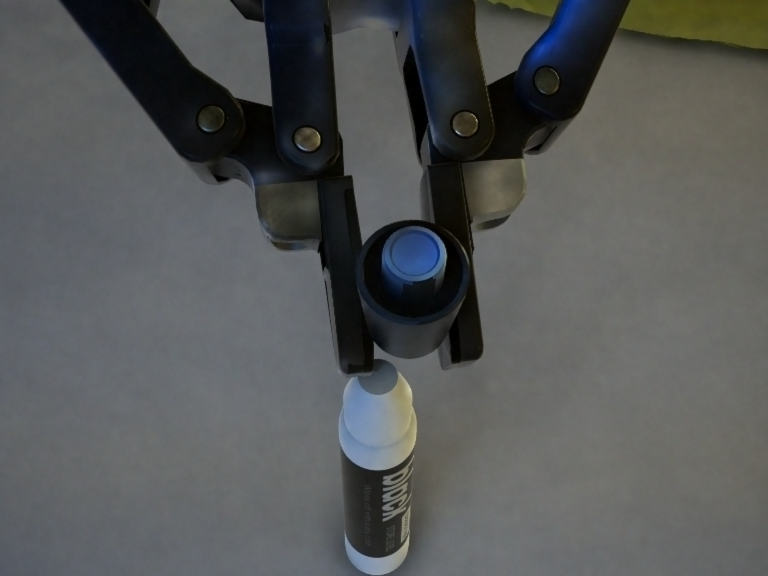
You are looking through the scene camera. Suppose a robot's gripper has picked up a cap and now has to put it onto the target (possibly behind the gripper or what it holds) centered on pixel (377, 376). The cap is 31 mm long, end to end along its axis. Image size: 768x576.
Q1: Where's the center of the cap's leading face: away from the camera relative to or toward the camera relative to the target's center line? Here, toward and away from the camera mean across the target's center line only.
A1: Away

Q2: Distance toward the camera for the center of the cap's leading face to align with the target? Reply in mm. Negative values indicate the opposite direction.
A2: 4
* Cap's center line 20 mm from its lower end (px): (412, 279)
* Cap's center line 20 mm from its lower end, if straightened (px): (411, 262)

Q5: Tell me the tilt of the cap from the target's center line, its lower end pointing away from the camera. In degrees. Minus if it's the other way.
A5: 9

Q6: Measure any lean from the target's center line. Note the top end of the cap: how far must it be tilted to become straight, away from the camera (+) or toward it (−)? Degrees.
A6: 9°
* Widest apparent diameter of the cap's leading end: 83 px
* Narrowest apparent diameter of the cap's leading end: 77 px

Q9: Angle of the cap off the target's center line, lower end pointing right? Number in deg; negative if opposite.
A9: -1
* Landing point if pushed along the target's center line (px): (405, 361)
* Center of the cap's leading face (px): (408, 321)
